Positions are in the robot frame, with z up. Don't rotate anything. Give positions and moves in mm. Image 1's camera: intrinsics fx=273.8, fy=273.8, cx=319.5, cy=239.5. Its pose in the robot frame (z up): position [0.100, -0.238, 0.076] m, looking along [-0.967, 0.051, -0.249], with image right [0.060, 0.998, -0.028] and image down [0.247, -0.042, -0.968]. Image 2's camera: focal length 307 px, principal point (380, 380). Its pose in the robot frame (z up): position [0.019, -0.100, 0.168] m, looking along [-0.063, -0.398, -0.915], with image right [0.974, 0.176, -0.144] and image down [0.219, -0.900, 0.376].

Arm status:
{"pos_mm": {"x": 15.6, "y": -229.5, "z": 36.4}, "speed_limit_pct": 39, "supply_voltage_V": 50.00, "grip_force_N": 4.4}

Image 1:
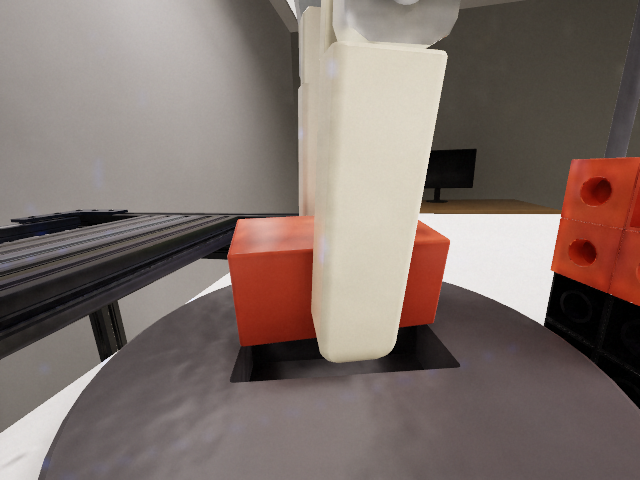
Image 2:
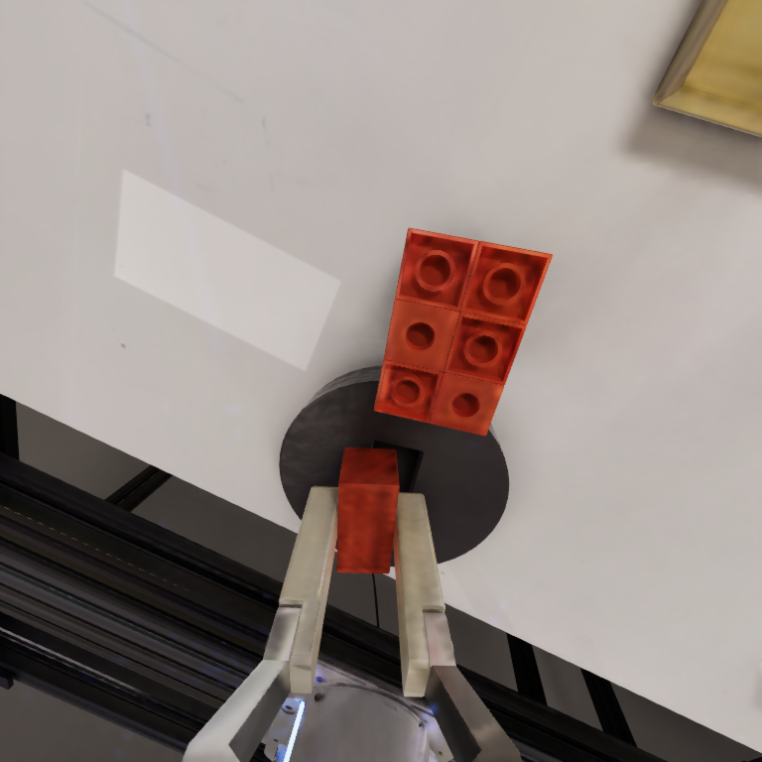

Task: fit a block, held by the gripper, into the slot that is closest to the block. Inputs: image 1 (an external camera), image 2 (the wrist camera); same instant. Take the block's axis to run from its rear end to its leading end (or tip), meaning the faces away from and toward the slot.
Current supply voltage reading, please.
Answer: 50.00 V
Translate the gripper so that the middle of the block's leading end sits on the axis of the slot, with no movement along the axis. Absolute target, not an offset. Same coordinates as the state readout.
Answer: {"x": 27.0, "y": -228.5, "z": 36.4}
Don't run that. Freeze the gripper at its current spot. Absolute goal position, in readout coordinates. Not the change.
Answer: {"x": 15.6, "y": -229.5, "z": 36.4}
